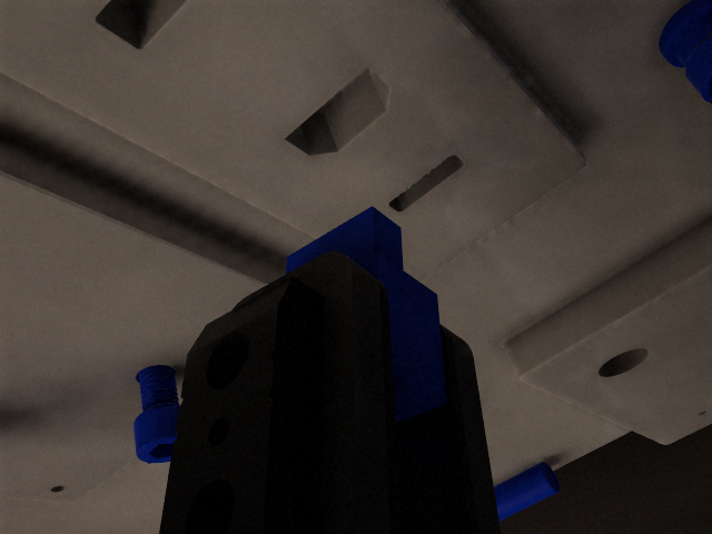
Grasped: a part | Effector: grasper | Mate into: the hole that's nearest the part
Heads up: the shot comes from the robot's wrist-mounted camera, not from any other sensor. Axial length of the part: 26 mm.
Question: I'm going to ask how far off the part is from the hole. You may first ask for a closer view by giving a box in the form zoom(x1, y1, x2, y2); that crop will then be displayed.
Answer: zoom(140, 0, 490, 350)
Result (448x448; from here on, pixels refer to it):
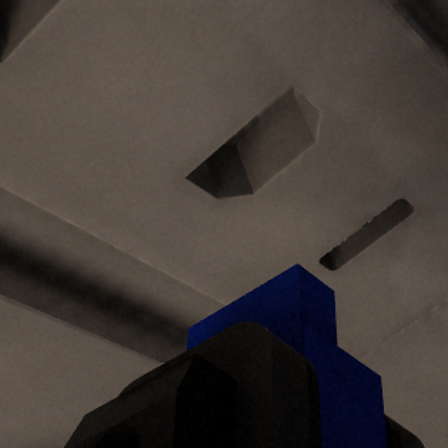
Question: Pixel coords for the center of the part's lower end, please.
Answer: (265, 314)
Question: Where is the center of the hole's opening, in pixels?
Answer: (261, 152)
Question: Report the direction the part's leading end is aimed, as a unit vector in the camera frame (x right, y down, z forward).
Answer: [0.00, -0.80, 0.60]
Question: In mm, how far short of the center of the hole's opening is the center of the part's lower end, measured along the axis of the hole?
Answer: 28 mm
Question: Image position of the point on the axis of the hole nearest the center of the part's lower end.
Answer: (325, 313)
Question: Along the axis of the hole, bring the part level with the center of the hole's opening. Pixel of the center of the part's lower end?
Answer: (208, 149)
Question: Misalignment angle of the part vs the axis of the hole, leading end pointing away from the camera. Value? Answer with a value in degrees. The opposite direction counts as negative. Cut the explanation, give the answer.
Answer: +4
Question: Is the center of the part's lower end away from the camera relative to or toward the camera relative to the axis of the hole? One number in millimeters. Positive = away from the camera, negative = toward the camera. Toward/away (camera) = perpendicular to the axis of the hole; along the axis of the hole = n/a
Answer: -4
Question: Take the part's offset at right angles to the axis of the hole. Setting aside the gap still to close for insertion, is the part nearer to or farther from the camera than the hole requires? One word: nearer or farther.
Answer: nearer
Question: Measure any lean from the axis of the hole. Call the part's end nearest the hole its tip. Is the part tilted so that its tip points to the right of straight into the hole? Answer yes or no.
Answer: yes
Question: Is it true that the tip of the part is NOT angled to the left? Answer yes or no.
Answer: yes
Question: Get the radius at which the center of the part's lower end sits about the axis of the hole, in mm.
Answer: 7 mm
